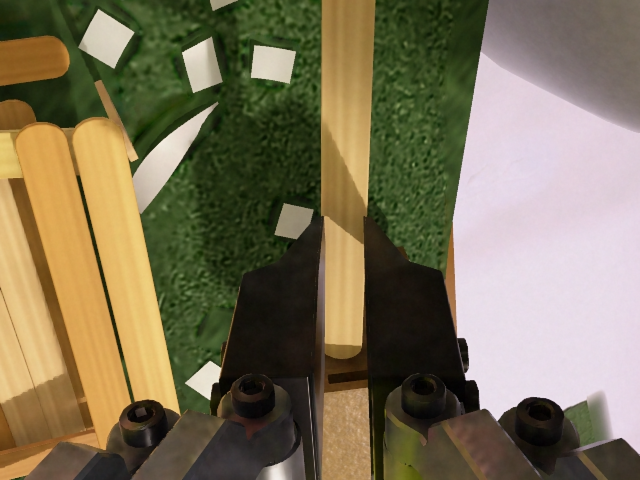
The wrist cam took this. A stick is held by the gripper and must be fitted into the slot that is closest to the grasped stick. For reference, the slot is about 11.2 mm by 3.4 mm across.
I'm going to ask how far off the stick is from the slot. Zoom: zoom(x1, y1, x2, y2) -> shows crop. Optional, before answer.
zoom(250, 230, 430, 410)
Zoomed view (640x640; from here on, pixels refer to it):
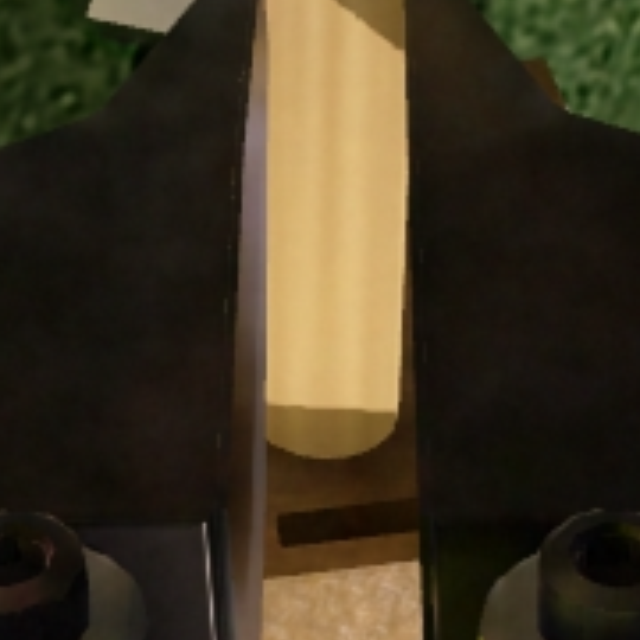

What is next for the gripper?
Tilt the stick's rear end 4 deg to the left, pivoting on its leading end. Twist it 9 deg anticlockwise, as seen from its rear end. Move the stick 2.2 mm to the right and 5.0 mm toward the viewer. Then slide it straight in.
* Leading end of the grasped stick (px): (323, 452)
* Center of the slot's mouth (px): (362, 520)
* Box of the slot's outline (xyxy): [274, 494, 452, 548]
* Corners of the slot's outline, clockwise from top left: (274, 514), (443, 494), (452, 527), (280, 548)
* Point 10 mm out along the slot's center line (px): (354, 395)
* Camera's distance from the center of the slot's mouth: 16.5 cm
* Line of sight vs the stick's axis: 51 deg
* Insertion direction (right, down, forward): [0.07, 0.88, 0.47]
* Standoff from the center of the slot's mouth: 1.9 mm
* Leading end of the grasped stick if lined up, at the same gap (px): (361, 497)
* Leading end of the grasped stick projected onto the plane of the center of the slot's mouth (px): (325, 475)
